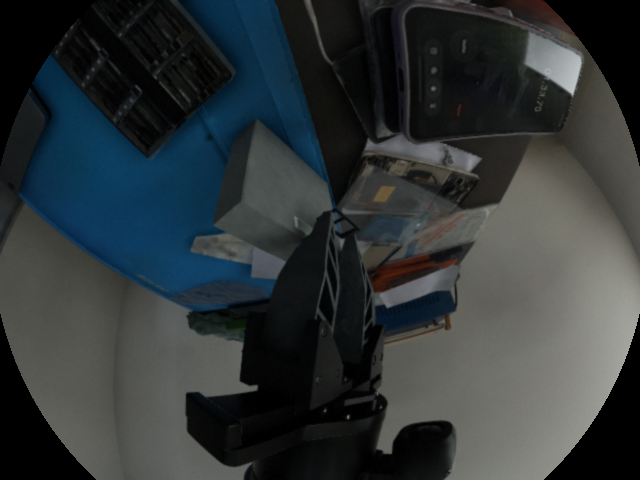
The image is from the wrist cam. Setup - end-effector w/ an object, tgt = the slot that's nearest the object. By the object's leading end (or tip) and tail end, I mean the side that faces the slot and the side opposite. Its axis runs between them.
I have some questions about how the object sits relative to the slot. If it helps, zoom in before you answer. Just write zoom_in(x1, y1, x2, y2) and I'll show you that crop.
zoom_in(260, 180, 360, 280)
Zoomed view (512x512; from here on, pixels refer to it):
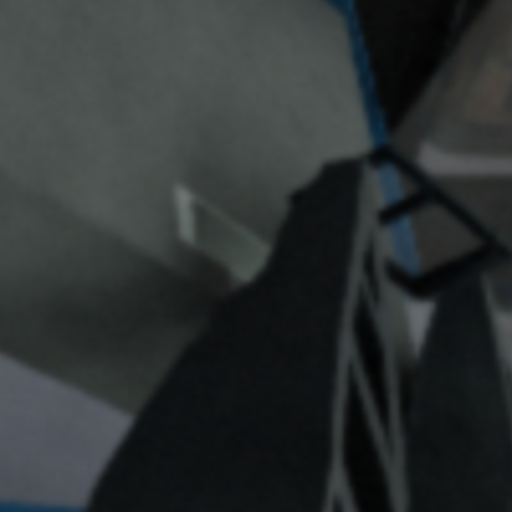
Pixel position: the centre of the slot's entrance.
(293, 287)
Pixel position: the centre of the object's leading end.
(355, 254)
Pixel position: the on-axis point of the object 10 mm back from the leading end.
(427, 219)
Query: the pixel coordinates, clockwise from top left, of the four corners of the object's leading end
(280, 199), (416, 292), (418, 300), (282, 209)
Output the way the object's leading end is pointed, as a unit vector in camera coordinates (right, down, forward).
[-0.81, 0.38, 0.44]
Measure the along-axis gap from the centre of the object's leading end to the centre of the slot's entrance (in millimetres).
5.6
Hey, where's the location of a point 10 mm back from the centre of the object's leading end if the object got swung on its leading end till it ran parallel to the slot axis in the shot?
(426, 217)
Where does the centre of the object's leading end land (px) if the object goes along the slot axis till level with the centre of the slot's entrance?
(317, 273)
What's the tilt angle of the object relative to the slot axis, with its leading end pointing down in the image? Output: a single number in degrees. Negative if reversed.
-1.5
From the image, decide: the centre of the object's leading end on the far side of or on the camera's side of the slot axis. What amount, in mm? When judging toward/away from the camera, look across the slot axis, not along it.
7.5 mm to the far side
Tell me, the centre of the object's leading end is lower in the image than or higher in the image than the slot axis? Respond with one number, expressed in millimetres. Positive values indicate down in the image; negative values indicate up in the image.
-0.2
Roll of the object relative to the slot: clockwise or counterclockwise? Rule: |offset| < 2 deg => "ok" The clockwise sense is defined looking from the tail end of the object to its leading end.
Counterclockwise
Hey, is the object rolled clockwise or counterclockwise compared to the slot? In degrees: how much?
4.4 deg counterclockwise
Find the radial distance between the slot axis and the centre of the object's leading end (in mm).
7.5
